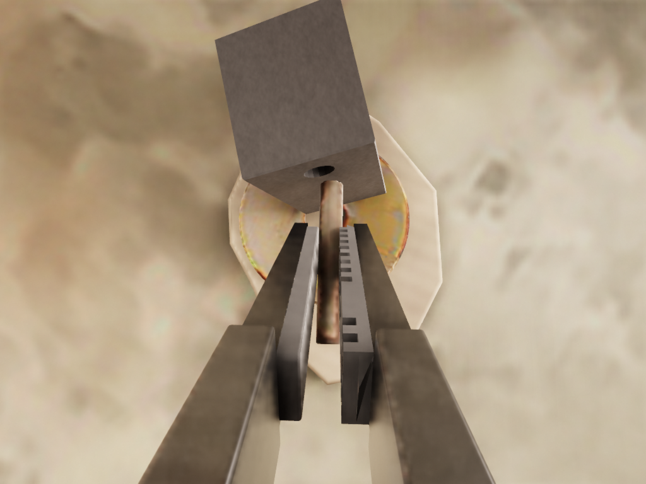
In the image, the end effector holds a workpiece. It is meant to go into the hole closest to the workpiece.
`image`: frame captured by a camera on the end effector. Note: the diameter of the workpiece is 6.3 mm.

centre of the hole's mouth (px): (319, 171)
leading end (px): (331, 184)
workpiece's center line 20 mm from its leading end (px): (330, 253)
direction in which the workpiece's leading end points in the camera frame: [0.02, -0.97, 0.25]
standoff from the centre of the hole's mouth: 3.4 mm
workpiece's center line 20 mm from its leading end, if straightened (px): (347, 253)
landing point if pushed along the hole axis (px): (328, 173)
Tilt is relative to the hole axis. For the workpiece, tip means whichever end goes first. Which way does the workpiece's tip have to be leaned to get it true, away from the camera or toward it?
Toward
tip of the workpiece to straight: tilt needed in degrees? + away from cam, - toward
-9°
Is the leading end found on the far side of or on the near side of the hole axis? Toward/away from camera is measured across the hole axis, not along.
far side
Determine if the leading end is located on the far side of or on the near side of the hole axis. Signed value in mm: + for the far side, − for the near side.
3.1
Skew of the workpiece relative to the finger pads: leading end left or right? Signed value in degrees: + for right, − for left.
0
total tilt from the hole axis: 16°
